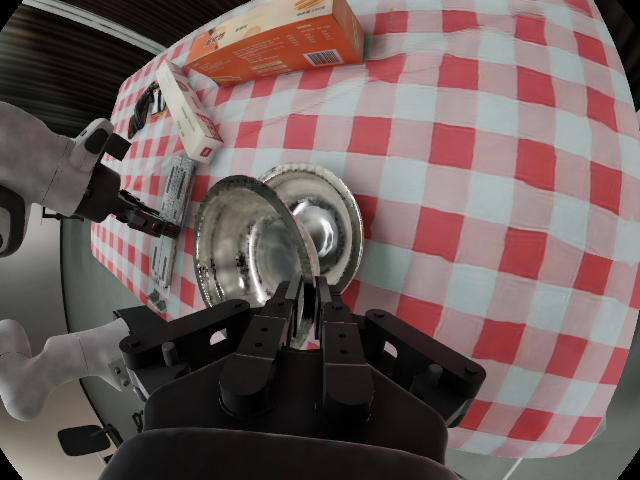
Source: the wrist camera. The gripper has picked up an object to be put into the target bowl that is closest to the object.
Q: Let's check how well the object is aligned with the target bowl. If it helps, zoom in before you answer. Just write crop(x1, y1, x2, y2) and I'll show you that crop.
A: crop(130, 80, 460, 410)
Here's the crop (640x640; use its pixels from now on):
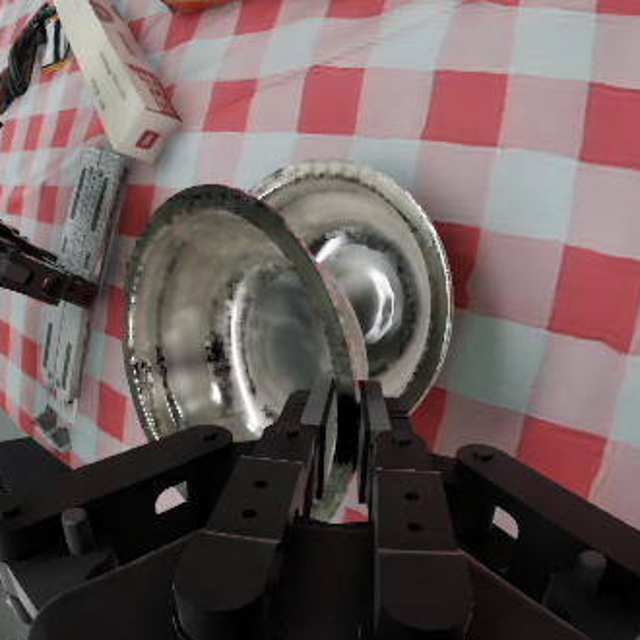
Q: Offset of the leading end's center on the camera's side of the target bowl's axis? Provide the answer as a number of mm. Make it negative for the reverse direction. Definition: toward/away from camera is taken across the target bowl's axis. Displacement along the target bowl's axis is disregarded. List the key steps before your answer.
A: Leading end at (292, 352), target bowl at (307, 303)
Gap along the axis ≈ 19.0 mm
Pushed straight in, it lands at (317, 349)
Its miss has a component of 6.2 px closer to the camera
Scale that way ≈ 1.86 px/mm
Offset = 6.2 / 1.86 = 3.3 mm
Answer: 3.3
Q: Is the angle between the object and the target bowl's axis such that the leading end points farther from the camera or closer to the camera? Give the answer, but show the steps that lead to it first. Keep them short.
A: Leading end at (292, 352)
30 mm back along its center line: (236, 368)
If it were straight, that would be at (244, 358)
The difference has a component of 9.9 px farther from the camera
At about 2.0 px/mm, that's 9.9 / 2.0 = 5.0 mm
Its back end leans asin(5.0 / 30) = 10° that way, so its leading end points closer to the camera
Answer: Closer
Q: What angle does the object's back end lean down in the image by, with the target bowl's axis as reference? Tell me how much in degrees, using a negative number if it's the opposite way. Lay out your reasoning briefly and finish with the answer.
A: Leading end at (292, 352)
30 mm back along its center line: (236, 368)
If it were straight, that would be at (244, 358)
The difference has a component of 9.2 px down in the image
At about 2.7 px/mm, that's 9.2 / 2.7 = 3.4 mm
Its back end leans asin(3.4 / 30) = 7° that way, so its leading end points up in the image
Answer: 7
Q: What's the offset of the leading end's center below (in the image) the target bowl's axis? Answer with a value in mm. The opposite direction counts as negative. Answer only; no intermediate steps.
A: 20.7
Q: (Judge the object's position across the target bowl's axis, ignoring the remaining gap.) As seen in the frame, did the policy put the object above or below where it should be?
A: Below
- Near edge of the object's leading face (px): (361, 353)
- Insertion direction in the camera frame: [0.46, -0.01, 0.89]
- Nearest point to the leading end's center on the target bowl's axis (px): (282, 303)
